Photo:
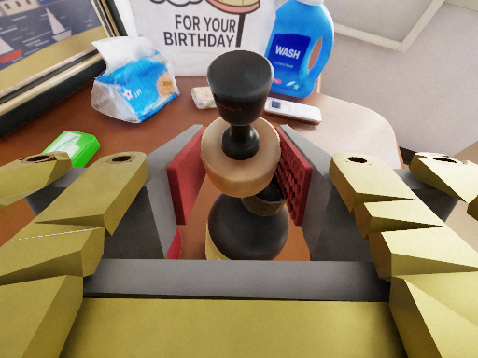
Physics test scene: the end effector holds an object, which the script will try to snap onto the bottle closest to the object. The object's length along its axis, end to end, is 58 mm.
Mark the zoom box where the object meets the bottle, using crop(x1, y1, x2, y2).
crop(120, 10, 370, 260)
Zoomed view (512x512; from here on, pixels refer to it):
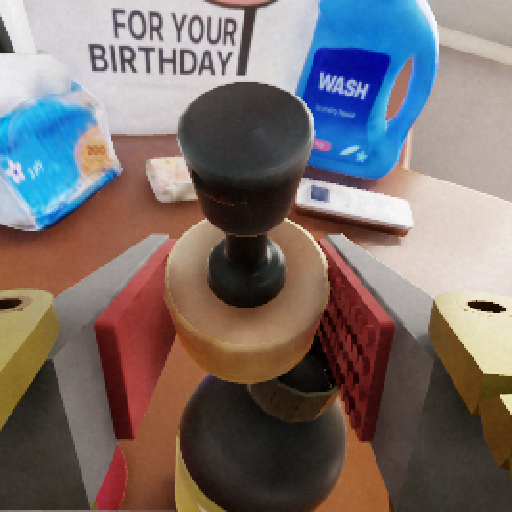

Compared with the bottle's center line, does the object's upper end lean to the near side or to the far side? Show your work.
Lower end at (246, 319)
50 mm back along its center line: (246, 169)
If it were straight, that would be at (294, 134)
The difference has a component of 39.9 px to the near side
At about 3.34 px/mm, that's 39.9 / 3.34 = 11.9 mm
Its upper end leans asin(11.9 / 50) = 14° that way, so its lower end points to the far side
Final answer: Near side

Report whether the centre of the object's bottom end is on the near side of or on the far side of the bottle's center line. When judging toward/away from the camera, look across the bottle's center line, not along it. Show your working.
Lower end at (246, 319), bottle at (305, 352)
Gap along the axis ≈ 15.1 mm
Pushed straight on, it lands at (238, 350)
Its miss has a component of 22.6 px to the near side
Scale that way ≈ 2.61 px/mm
Offset = 22.6 / 2.61 = 8.7 mm
Final answer: Near side

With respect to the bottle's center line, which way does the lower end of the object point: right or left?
Right

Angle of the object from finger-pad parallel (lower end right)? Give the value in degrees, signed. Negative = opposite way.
0
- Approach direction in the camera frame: [-0.16, 0.57, 0.81]
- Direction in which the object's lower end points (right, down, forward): [0.01, 0.40, 0.92]
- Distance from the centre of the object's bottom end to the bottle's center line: 21.0 mm
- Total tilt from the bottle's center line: 15°
